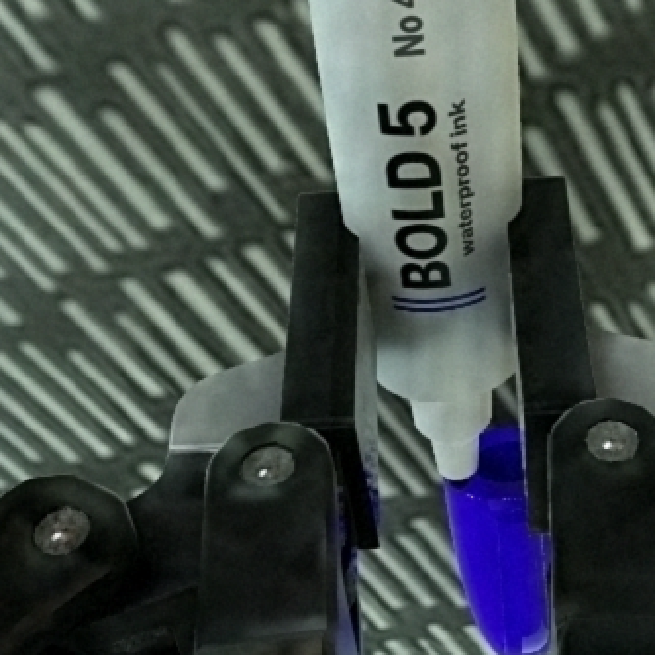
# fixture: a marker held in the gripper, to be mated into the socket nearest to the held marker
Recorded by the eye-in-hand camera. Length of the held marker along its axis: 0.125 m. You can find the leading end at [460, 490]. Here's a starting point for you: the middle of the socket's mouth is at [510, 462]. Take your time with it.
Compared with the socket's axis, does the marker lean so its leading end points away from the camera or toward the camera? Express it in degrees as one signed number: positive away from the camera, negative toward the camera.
13

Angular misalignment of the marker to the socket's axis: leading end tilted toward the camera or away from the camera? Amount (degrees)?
13° away

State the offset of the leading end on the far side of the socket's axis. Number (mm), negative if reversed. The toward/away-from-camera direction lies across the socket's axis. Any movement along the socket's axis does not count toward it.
-8

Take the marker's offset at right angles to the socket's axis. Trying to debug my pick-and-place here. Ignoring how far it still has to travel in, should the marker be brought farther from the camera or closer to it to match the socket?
Farther

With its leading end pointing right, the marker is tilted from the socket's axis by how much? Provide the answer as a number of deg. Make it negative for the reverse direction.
-1

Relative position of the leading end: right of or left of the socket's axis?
Left

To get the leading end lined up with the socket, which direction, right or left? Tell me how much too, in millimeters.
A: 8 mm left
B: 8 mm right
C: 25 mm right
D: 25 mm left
B
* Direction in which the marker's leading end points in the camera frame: [0.03, 0.57, 0.82]
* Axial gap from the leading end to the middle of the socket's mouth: 4 mm
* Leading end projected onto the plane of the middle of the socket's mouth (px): [462, 506]
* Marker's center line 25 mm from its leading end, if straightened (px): [447, 376]
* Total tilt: 13°
